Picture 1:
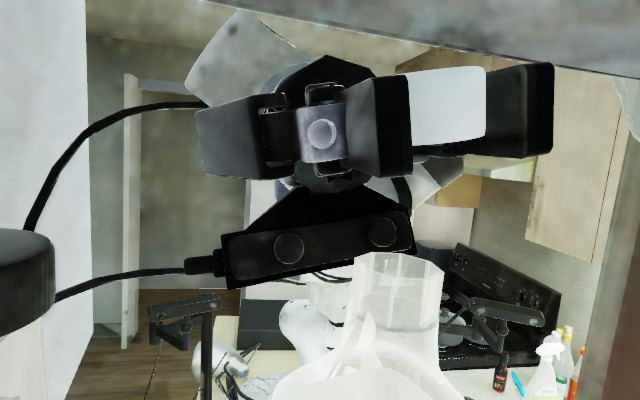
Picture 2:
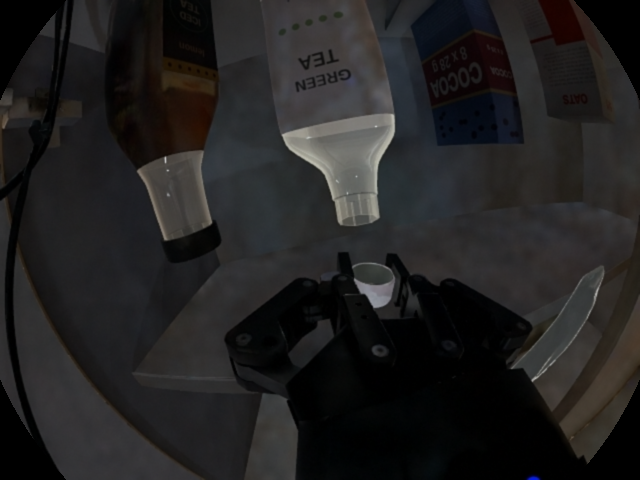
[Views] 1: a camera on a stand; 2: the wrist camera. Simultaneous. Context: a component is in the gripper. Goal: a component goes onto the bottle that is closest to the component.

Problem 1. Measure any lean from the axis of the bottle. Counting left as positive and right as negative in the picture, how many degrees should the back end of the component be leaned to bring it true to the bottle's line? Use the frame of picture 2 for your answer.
-11.8°
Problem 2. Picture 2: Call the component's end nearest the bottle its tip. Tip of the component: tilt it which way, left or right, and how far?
11.8° to the left
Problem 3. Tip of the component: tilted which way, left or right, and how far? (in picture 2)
11.8° to the right
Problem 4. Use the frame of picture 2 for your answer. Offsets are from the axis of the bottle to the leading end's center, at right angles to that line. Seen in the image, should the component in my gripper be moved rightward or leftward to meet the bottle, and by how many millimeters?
Leftward, 4.6 mm
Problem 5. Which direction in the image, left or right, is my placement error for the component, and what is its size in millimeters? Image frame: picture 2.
Right, 4.6 mm
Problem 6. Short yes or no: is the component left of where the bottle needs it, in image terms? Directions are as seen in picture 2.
No
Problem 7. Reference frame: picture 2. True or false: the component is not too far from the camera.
True
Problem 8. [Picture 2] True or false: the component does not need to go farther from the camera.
False
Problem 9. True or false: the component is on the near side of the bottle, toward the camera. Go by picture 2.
True
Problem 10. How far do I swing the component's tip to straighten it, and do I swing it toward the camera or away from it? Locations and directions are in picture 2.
1.7°, away from the camera
